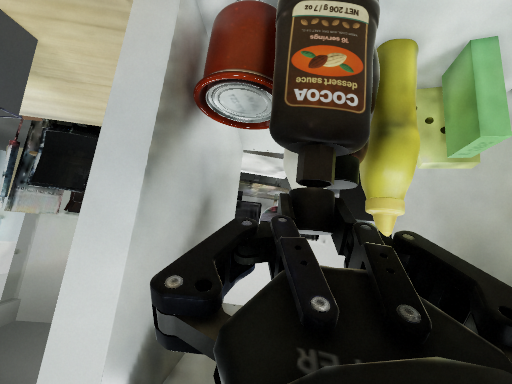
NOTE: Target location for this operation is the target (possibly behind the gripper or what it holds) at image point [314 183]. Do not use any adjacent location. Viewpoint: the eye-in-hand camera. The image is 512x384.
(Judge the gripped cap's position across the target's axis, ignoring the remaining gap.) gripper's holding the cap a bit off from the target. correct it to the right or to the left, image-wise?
to the right

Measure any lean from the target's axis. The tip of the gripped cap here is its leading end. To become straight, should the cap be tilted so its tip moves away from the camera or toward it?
It should be tilted so its tip moves toward the camera.
